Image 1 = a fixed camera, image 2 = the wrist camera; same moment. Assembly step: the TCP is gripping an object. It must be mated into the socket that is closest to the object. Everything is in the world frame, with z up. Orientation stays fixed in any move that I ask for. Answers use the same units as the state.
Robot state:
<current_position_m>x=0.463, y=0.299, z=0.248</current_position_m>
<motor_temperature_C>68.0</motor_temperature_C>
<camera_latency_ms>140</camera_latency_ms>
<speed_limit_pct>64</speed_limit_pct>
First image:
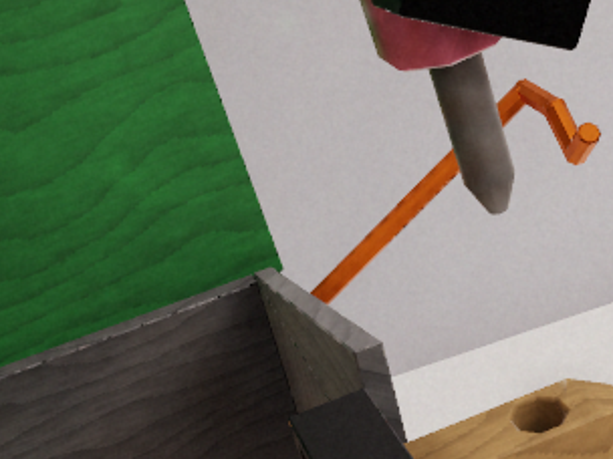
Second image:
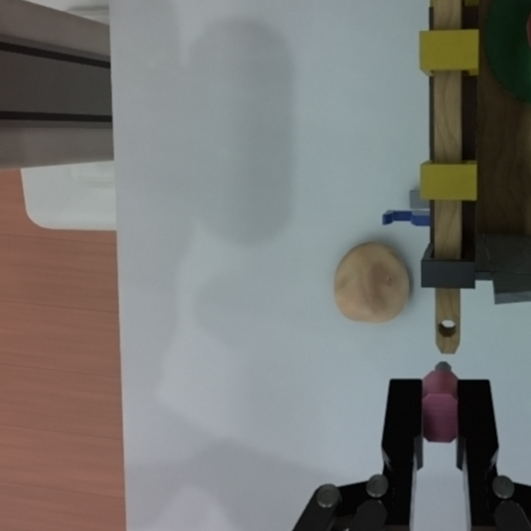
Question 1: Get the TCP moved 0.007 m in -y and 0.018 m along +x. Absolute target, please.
x=0.481, y=0.292, z=0.248

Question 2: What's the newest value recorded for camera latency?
140 ms
